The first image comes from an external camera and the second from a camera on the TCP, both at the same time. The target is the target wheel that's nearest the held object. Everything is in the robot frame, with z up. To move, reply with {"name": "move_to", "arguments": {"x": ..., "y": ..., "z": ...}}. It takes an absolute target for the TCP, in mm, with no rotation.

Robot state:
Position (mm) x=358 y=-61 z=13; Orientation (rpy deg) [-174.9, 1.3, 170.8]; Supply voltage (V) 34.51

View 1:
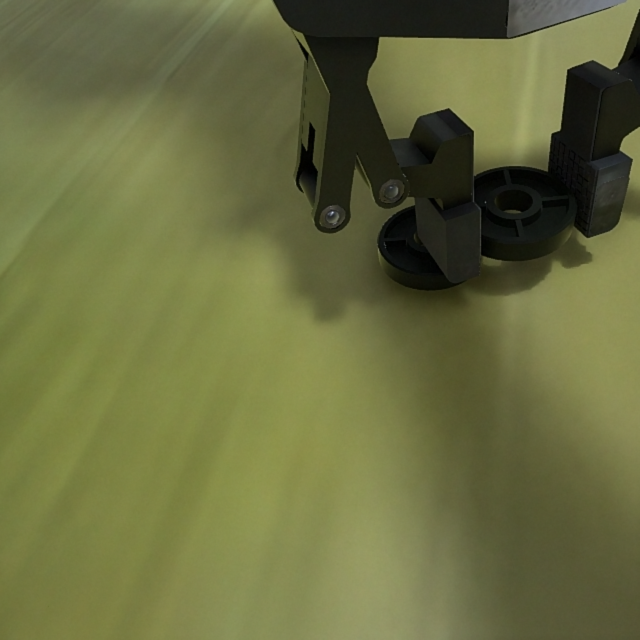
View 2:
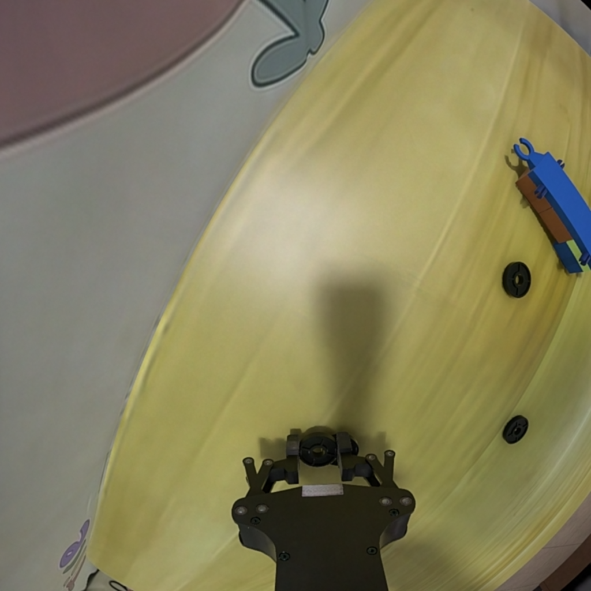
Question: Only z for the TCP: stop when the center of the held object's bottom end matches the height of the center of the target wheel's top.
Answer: {"name": "move_to", "arguments": {"x": 358, "y": -61, "z": 7}}
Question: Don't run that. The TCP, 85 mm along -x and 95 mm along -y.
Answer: {"name": "move_to", "arguments": {"x": 273, "y": -156, "z": 13}}
